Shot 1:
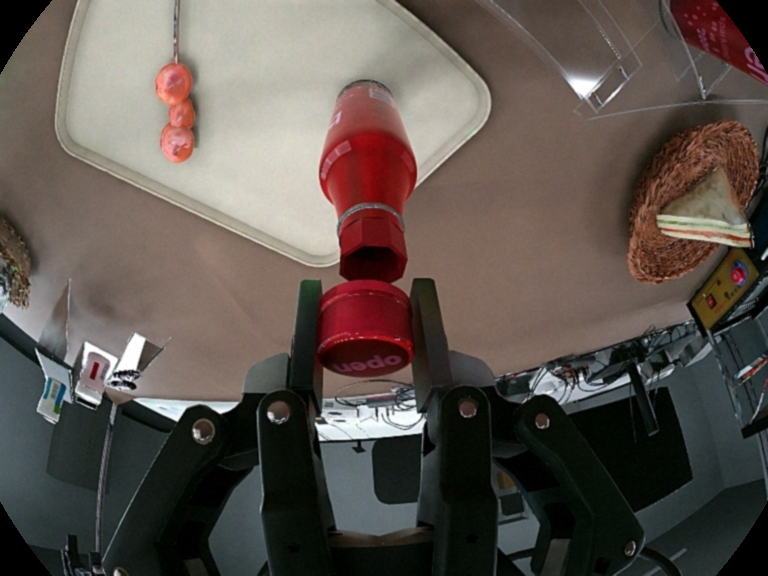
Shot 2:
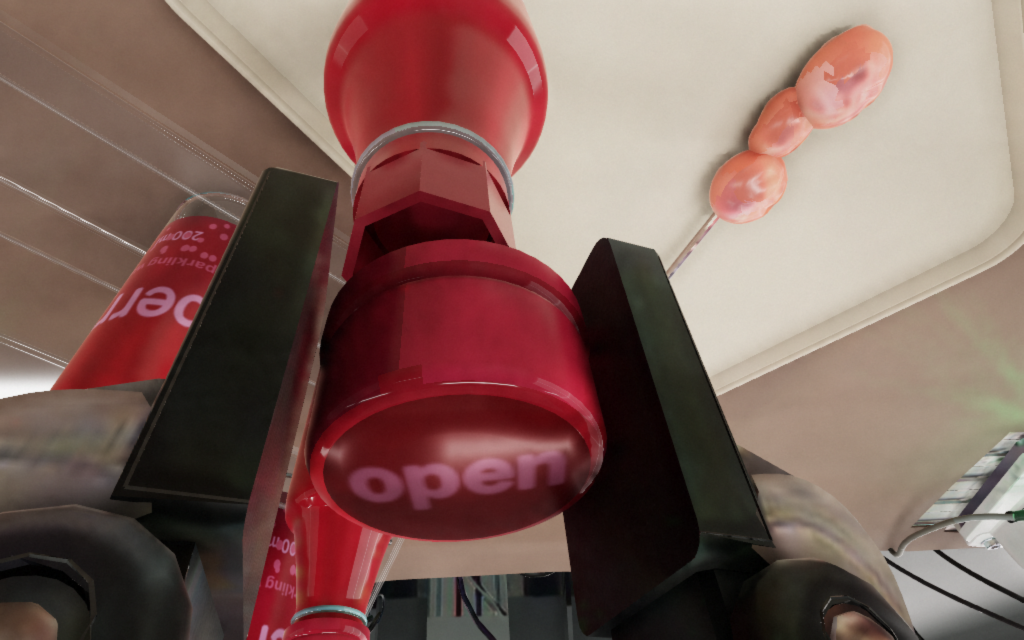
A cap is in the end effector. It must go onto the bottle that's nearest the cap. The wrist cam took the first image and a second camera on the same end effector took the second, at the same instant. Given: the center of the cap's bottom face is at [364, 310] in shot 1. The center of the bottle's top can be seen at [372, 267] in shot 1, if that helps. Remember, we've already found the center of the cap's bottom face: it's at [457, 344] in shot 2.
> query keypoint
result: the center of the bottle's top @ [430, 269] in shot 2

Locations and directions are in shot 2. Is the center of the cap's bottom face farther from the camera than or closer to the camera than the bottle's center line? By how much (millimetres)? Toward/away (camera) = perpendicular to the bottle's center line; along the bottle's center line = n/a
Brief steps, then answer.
Shot 2: leading end at [457, 344], bottle at [430, 269]
Shot 1: leading end at [364, 310], bottle at [372, 267]
Let g be the gap along the axis, d the offset away from shot 2's camera, and s the offset to the right in shot 2
s ≈ 3.5 mm
In shot 2 it looks 8.4 mm out along the axis: 0.6 g + 0.8 d - 0.03 s = 8.4
In shot 1 it looks 13.3 mm out along the axis: 0.74 g - 0.67 d + 0.09 s = 13.3
Solving: g = 16.2 mm, d = -1.5 mm
So: closer, 1.5 mm
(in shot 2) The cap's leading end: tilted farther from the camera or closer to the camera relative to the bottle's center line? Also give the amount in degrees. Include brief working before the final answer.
Leading end at [457, 344]
10 mm back along its center line: [459, 414]
If it were straight, that would be at [458, 412]
The difference has a component of 1.5 px farther from the camera
At about 6.28 px/mm, that's 1.5 / 6.28 = 0.2 mm
Its rear end leans asin(0.2 / 10) = 1° that way, so its leading end points closer to the camera
So: closer, 1°
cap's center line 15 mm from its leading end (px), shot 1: [365, 353]
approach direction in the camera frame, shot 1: [-0.06, -0.78, 0.62]
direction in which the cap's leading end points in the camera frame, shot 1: [-0.05, -0.77, 0.64]
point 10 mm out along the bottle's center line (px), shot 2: [428, 317]
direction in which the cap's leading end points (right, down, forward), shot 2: [-0.09, -0.68, 0.73]
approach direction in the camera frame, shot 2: [-0.08, -0.66, 0.74]
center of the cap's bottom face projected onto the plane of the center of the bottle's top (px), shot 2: [456, 261]
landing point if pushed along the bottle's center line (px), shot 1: [363, 271]
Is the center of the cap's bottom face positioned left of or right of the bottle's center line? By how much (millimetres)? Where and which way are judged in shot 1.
left, 3.2 mm
